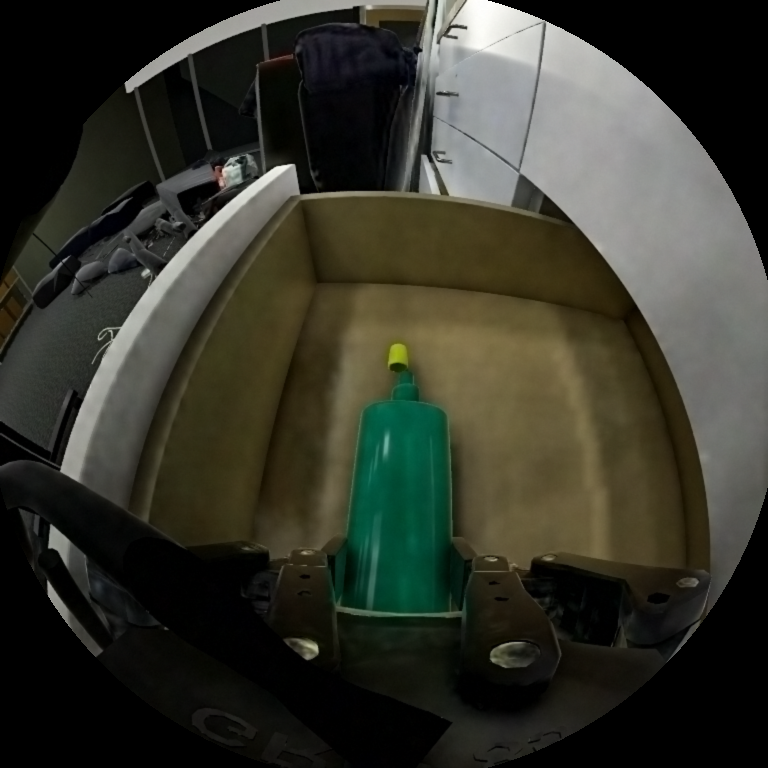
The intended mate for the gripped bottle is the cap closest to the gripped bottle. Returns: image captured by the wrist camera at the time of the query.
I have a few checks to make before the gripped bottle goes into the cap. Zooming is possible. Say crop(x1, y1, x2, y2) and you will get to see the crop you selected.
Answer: crop(340, 350, 440, 450)
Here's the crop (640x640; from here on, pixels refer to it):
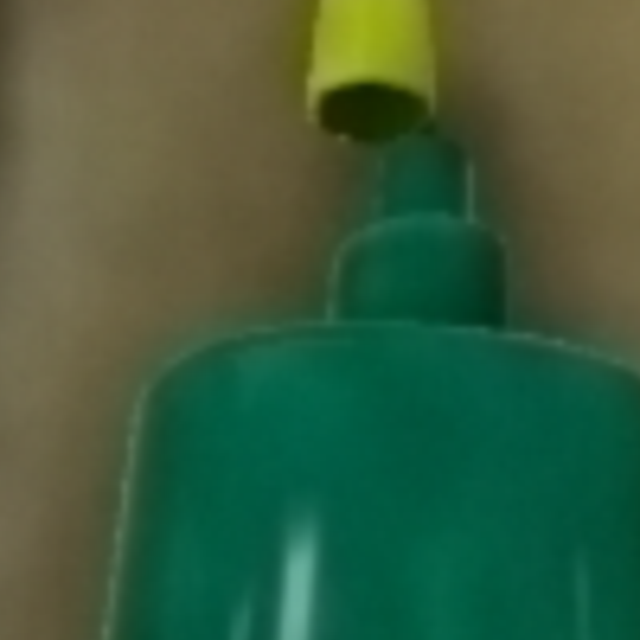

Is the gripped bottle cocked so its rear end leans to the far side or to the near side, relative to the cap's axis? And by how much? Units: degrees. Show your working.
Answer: Leading end at (423, 164)
30 mm back along its center line: (417, 445)
If it were straight, that would be at (420, 464)
The difference has a component of 16.3 px to the near side
At about 4.56 px/mm, that's 16.3 / 4.56 = 3.6 mm
Its rear end leans asin(3.6 / 30) = 7° that way, so its leading end points to the far side
=> 7° to the near side

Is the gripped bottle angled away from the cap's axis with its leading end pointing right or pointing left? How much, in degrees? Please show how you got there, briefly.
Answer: Leading end at (423, 164)
30 mm back along its center line: (417, 445)
If it were straight, that would be at (420, 464)
The difference has a component of 4.5 px left
At about 11.9 px/mm, that's 4.5 / 11.9 = 0.4 mm
Its rear end leans asin(0.4 / 30) = 1° that way, so its leading end points right
=> 1° right

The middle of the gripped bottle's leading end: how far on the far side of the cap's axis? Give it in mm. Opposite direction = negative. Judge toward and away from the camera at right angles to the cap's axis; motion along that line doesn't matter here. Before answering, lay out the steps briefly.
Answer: Leading end at (423, 164), cap at (371, 113)
Gap along the axis ≈ 3.2 mm
Pushed straight in, it lands at (424, 135)
Its miss has a component of 21.0 px to the far side
Scale that way ≈ 5.9 px/mm
Offset = 21.0 / 5.9 = 3.6 mm
=> 3.6
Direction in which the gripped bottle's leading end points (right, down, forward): [0.06, -0.80, 0.60]
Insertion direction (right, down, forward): [0.05, -0.86, 0.50]
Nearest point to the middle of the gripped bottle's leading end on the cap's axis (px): (370, 142)
